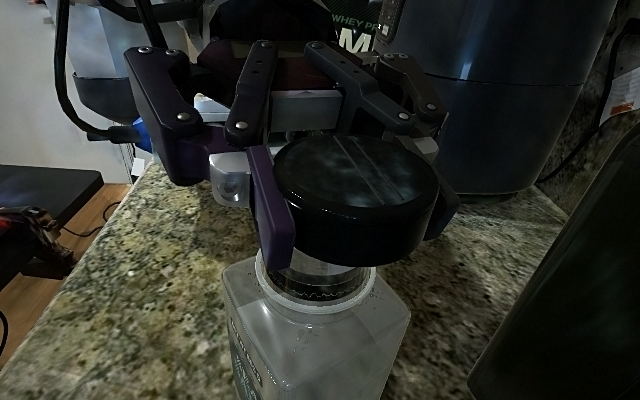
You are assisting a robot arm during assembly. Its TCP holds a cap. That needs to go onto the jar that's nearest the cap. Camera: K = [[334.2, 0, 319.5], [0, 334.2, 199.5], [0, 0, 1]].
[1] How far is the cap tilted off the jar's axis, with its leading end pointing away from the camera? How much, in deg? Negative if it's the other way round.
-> -0.2
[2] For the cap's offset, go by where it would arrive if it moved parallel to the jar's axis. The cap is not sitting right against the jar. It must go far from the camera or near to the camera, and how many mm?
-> Far from the camera, by 14 mm.
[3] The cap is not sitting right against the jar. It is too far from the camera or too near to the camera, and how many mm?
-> Too near to the camera, by 14 mm.
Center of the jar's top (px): (318, 235)
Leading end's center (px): (347, 212)
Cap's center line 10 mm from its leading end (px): (351, 189)
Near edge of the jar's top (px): (311, 277)
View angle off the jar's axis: 49.1°
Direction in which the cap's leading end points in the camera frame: [-0.08, 0.82, 0.57]
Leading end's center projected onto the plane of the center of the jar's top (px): (340, 261)
